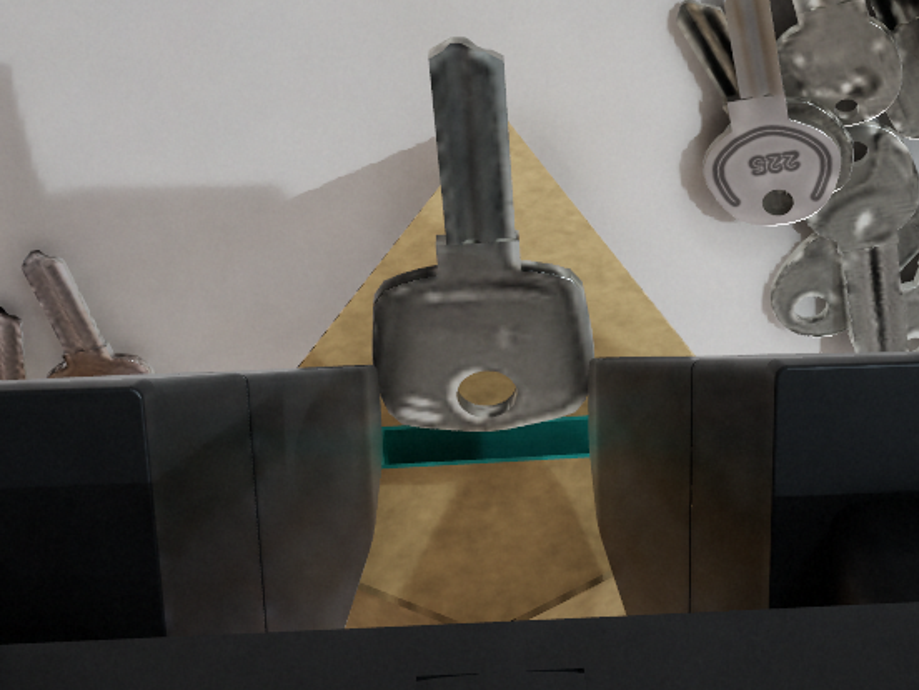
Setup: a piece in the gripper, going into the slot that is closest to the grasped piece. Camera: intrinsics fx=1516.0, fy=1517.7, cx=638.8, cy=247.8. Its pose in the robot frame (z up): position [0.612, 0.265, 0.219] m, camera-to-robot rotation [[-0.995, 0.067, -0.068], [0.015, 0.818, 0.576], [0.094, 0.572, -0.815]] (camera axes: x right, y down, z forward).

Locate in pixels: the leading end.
[489, 427]

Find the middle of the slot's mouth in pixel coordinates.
[491, 441]

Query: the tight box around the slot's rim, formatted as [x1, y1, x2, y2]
[377, 418, 604, 465]

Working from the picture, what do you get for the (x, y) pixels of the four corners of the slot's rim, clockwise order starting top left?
[381, 430], [602, 418], [604, 452], [377, 465]

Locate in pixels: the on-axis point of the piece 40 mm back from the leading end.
[463, 106]

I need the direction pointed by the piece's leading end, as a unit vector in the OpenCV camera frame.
[0.01, 0.83, 0.56]

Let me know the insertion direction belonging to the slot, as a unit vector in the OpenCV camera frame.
[0.02, 0.82, 0.58]

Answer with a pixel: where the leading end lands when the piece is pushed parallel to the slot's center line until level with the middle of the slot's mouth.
[498, 524]

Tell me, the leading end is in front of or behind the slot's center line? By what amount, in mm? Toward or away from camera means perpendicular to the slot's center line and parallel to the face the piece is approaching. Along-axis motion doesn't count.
In front, 14 mm

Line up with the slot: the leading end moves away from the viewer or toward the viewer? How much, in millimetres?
Away, 14 mm

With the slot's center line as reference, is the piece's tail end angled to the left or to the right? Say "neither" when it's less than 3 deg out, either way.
neither

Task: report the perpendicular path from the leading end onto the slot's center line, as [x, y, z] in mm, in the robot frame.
[0.6, 0.0, -14.2]

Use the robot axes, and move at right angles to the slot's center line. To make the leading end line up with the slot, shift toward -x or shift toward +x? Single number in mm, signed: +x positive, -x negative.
1

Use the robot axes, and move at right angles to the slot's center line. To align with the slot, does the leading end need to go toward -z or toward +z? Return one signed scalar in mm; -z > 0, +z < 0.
14

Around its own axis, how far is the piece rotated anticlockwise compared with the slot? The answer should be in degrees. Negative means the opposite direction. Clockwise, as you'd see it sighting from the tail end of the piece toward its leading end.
2

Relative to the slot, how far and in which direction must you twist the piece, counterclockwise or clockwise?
Twist it 2° clockwise.

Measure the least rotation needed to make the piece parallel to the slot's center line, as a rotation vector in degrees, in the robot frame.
[-1, 0, 1]

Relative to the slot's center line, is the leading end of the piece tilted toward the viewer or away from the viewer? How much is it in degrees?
Toward, 1 deg
